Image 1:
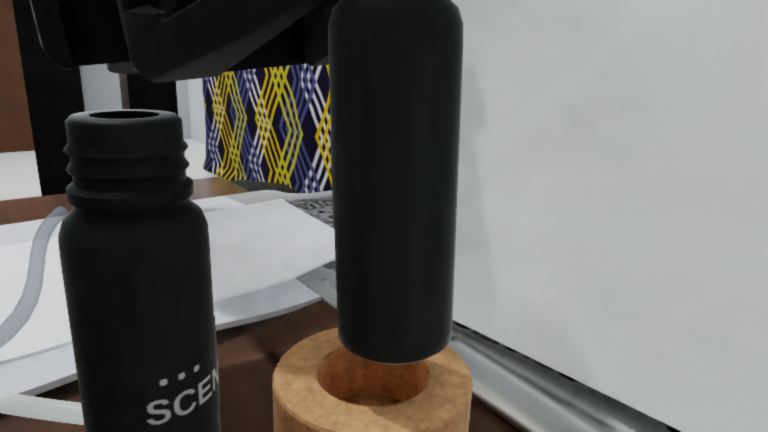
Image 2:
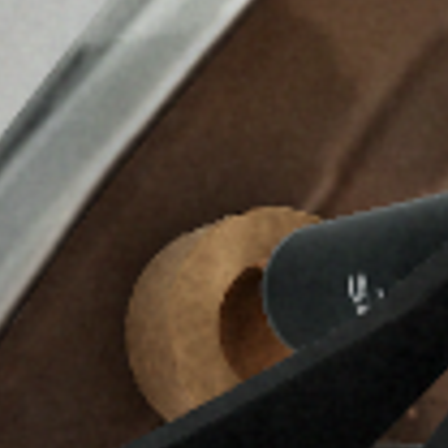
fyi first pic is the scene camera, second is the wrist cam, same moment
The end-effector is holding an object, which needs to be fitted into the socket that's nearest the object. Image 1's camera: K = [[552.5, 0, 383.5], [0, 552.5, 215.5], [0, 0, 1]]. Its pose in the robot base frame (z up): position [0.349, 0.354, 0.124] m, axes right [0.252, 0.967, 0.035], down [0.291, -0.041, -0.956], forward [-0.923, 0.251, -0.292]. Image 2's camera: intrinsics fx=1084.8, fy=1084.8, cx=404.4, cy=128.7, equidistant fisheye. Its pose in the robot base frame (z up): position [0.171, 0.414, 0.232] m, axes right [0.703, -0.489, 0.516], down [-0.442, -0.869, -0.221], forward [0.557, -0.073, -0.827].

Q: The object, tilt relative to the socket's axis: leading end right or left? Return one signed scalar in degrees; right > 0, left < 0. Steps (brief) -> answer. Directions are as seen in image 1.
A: Leading end at (394, 337)
50 mm back along its center line: (395, 92)
If it were straight, that would be at (405, 92)
The difference has a component of 10.7 px left
At about 5.53 px/mm, that's 10.7 / 5.53 = 1.9 mm
Its rear end leans asin(1.9 / 50) = 2° that way, so its leading end points right
Answer: +2
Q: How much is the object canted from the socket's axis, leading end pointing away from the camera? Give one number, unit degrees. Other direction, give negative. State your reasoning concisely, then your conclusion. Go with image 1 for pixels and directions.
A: If it were straight, the object would be seen about 61° from end-on
It's seen about 59° from end-on
Its rear end leans 61 - 59 = 2° toward the camera, so its leading end points away from the camera
Answer: +2
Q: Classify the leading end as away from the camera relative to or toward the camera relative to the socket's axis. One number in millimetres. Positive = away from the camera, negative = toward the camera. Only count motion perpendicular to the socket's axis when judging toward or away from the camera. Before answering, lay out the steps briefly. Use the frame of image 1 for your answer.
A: Image 1: leading end at (394, 337), socket at (373, 370)
Image 2: leading end at (319, 293), socket at (283, 327)
Let g be the gap along the axis, d the offset away from image 1's camera, and s the offset to the right in image 1
s ≈ 4.4 mm
In image 1 it looks 6.9 mm out along the axis: 0.84 g + 0.54 d - 0.01 s = 6.9
In image 2 it looks 7.1 mm out along the axis: 0.42 g - 0.9 d - 0.13 s = 7.1
Solving: g = 10.6 mm, d = -3.6 mm
Answer: -3.6
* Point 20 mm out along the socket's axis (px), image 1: (375, 287)
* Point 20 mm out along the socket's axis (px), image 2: (334, 319)
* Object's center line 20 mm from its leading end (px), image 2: (381, 285)
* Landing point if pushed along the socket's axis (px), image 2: (293, 298)
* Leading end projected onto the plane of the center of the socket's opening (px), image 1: (392, 381)
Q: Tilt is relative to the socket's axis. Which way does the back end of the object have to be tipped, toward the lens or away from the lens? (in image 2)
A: Toward the lens
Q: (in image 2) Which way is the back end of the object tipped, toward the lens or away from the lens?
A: Away from the lens
